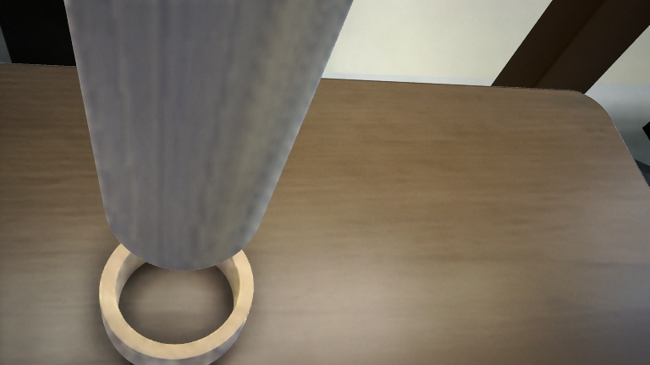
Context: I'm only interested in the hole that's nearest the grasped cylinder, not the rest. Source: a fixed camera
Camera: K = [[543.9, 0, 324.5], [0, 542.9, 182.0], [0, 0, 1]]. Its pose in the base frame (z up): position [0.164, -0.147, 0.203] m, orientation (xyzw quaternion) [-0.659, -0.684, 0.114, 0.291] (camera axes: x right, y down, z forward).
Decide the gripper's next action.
Swing the grasped cylinder's back end 5° away from the viewer, pivoting on its bottom. Move the grasped cylinder 4.2 mm away from the viewer. Then push it straight in.

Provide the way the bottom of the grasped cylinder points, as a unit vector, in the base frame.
[-0.09, -0.01, -1.00]

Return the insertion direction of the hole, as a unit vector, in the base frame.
[0.00, 0.00, -1.00]
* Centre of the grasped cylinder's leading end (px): [186, 198]
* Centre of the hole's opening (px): [179, 284]
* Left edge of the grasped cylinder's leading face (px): [104, 191]
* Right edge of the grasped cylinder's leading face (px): [263, 204]
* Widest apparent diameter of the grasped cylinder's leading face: 159 px
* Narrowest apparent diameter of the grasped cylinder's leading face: 138 px
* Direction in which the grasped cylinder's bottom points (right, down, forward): [-0.26, 0.46, 0.85]
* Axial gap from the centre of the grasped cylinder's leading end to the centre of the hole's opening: 52.1 mm
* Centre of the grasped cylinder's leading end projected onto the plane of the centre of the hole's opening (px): [178, 298]
